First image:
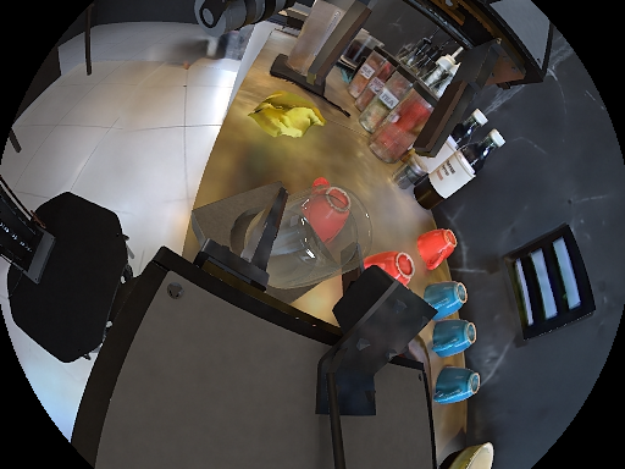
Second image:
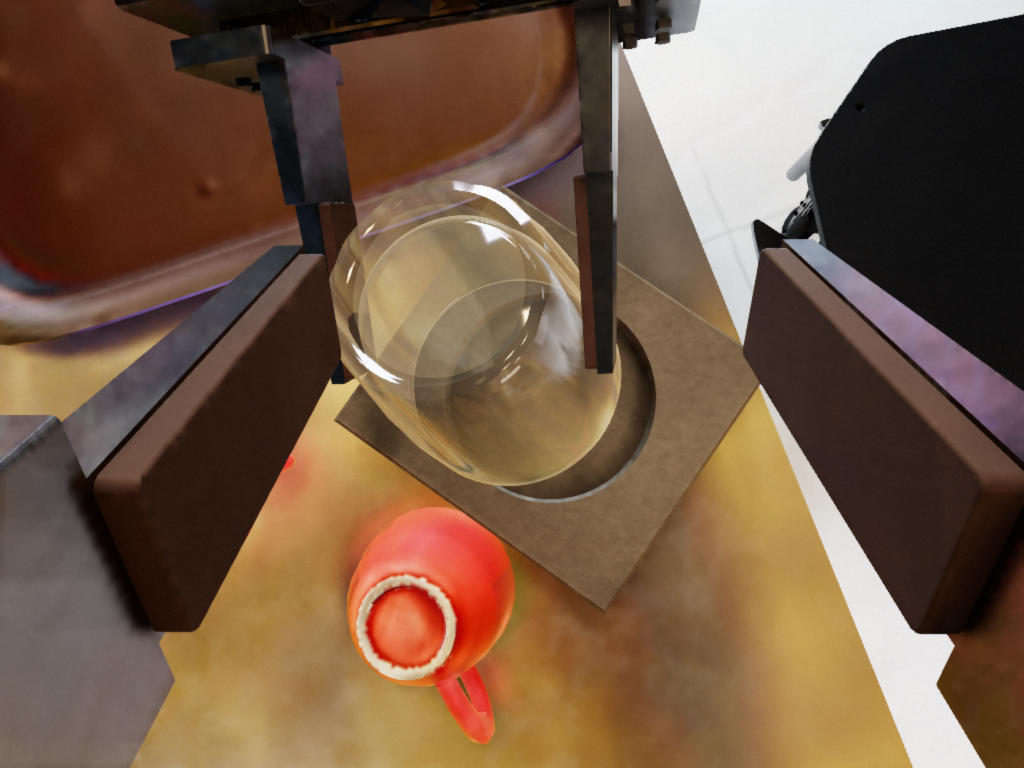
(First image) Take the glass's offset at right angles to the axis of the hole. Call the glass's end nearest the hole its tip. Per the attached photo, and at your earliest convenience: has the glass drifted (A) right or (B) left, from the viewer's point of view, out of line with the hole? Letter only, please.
A
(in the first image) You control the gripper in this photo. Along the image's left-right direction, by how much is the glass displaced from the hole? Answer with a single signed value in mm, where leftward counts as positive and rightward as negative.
-11.1 mm
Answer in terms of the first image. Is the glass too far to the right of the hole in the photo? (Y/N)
Y
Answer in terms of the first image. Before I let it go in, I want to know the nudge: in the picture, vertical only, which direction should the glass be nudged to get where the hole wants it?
Up
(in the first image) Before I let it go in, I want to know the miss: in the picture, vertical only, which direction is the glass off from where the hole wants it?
Down
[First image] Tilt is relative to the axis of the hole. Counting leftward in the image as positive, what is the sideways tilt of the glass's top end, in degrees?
-7.4°
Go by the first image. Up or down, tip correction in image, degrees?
Down 12.7°
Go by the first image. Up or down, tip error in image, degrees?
Up 12.7°
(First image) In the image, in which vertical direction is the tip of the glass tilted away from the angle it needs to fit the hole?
Up
